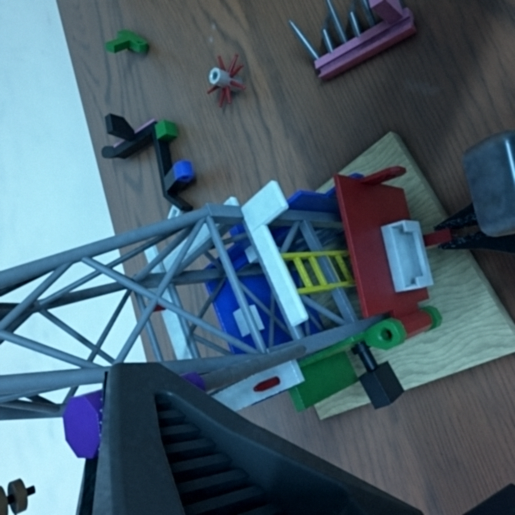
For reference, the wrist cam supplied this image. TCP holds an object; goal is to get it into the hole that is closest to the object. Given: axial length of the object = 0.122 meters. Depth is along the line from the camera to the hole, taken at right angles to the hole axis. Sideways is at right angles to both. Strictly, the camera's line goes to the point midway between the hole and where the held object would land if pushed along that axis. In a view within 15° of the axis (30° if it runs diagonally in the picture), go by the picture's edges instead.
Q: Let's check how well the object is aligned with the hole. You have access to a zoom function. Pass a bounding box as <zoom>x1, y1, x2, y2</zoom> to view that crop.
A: <zoom>250, 280, 410, 440</zoom>
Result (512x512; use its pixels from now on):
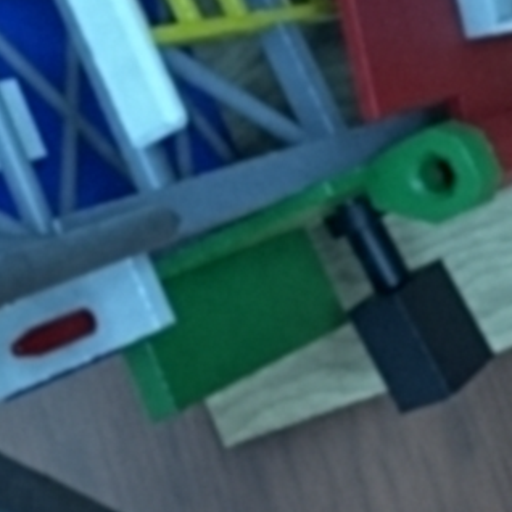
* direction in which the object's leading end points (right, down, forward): [0.55, 0.02, 0.83]
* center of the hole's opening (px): (432, 176)
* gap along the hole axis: 0.064 m
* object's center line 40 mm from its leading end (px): (32, 269)
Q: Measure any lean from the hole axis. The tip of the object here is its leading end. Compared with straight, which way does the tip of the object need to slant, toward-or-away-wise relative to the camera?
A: Toward the camera
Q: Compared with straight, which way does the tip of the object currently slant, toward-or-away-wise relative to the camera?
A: Away from the camera
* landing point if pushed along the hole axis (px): (374, 152)
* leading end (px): (175, 219)
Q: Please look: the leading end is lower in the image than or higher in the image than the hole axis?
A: higher
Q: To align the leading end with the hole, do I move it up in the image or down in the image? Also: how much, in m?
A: down, 0.008 m
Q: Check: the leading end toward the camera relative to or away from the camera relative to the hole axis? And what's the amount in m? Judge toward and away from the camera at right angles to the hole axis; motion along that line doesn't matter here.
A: away, 0.009 m
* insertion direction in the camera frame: [0.66, -0.04, 0.75]
